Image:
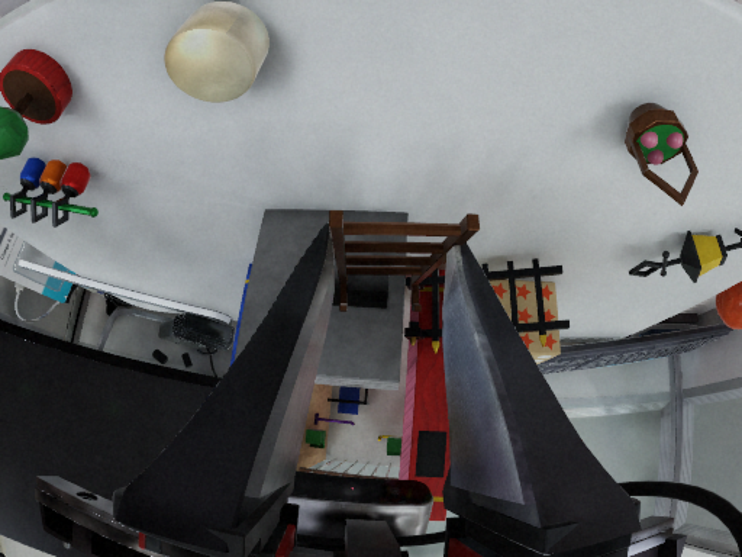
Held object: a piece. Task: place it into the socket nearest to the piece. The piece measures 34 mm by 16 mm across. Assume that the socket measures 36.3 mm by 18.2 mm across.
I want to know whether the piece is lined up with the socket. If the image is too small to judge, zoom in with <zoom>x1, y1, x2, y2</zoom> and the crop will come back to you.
<zoom>160, 60, 510, 410</zoom>
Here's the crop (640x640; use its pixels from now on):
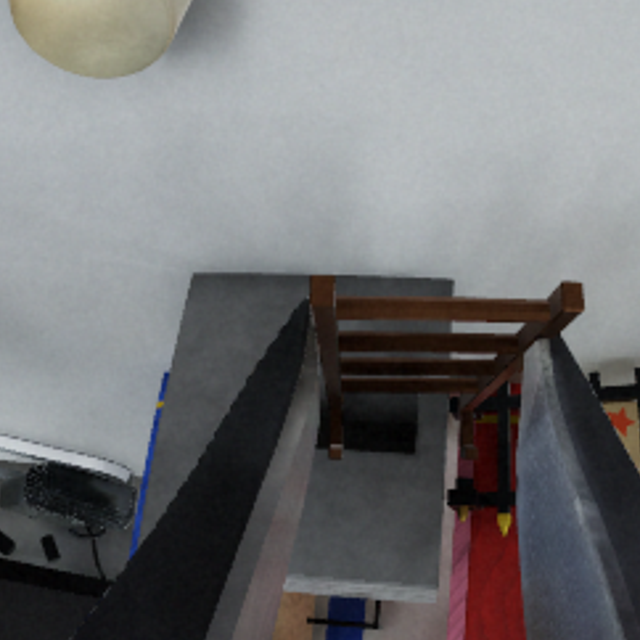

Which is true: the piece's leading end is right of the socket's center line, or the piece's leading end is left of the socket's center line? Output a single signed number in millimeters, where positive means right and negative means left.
12

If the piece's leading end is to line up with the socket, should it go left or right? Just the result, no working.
left

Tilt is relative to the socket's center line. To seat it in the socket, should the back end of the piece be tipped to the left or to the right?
left

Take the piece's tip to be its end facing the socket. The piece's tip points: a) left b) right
a

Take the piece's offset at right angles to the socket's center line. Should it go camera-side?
No.

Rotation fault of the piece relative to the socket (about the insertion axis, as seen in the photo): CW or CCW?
CCW

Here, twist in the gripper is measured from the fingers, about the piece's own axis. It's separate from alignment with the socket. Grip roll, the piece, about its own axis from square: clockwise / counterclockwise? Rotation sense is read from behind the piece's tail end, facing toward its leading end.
counterclockwise

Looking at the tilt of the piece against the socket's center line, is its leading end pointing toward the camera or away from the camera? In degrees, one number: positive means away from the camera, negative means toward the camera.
13

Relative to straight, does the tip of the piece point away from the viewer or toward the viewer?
away

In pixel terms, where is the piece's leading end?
[401, 427]

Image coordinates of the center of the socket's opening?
[348, 417]

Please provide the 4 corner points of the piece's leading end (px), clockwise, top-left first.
[330, 395], [470, 396], [471, 458], [329, 458]

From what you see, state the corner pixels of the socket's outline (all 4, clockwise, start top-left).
[285, 381], [419, 388], [415, 454], [276, 445]

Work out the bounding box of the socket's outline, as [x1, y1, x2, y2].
[276, 381, 419, 454]

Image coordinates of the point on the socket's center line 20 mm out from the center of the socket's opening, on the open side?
[338, 387]

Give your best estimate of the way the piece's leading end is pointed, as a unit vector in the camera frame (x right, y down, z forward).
[-0.05, 0.17, 0.98]

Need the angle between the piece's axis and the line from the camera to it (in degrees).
9

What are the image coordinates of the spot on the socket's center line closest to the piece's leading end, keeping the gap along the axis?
[342, 400]

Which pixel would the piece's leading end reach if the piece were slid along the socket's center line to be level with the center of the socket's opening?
[402, 442]
